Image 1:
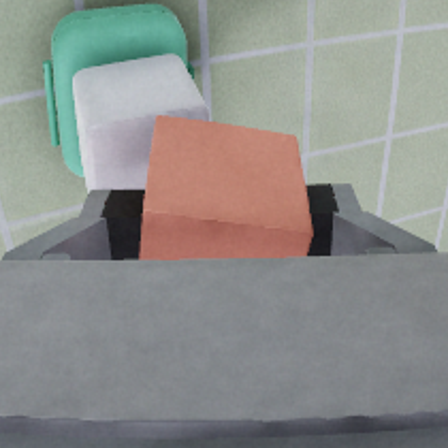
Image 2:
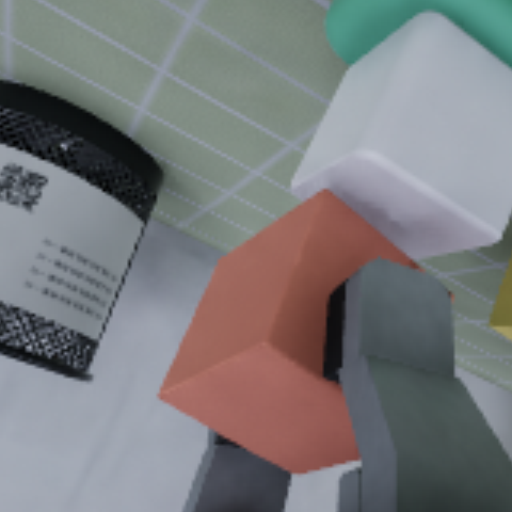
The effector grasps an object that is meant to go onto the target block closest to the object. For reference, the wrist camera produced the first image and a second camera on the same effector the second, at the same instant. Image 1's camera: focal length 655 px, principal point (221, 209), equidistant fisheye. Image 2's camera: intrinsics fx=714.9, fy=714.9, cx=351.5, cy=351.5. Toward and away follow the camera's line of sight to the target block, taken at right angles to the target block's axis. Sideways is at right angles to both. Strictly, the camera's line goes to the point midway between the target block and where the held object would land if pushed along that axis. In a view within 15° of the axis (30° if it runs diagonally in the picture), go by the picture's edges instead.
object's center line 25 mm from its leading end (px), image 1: (215, 249)
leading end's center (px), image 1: (217, 180)
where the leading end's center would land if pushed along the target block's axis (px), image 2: (353, 228)

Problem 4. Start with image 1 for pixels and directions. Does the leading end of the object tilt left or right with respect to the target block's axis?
right
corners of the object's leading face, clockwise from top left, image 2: (218, 255), (325, 186), (456, 297), (341, 343)

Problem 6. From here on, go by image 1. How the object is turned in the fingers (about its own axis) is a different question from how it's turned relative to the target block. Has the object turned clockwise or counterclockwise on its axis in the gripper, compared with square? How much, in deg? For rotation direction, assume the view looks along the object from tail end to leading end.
clockwise, 10°
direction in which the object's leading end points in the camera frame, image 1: [0.02, -0.66, 0.75]
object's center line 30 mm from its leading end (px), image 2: (295, 404)

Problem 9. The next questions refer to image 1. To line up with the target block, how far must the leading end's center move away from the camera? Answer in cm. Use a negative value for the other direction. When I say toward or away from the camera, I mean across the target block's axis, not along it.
-0.57

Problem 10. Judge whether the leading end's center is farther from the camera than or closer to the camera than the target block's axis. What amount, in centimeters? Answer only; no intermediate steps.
farther, 0.57 cm
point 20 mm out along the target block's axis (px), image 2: (353, 315)
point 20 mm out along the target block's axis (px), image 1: (172, 211)

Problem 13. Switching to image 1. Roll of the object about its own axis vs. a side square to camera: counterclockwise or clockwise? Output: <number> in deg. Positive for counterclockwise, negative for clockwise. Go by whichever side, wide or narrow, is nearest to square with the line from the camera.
-6
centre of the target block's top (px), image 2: (390, 216)
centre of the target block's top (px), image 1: (151, 169)
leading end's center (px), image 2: (334, 275)
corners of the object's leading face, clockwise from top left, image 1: (155, 114), (298, 132), (270, 237), (145, 222)
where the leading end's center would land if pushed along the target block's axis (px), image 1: (204, 159)

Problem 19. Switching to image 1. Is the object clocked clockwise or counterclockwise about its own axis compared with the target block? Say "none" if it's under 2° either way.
clockwise

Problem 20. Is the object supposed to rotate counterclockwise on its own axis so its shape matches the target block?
yes

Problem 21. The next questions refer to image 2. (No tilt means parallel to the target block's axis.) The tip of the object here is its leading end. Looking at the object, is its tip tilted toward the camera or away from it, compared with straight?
away

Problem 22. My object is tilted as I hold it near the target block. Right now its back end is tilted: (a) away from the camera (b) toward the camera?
b
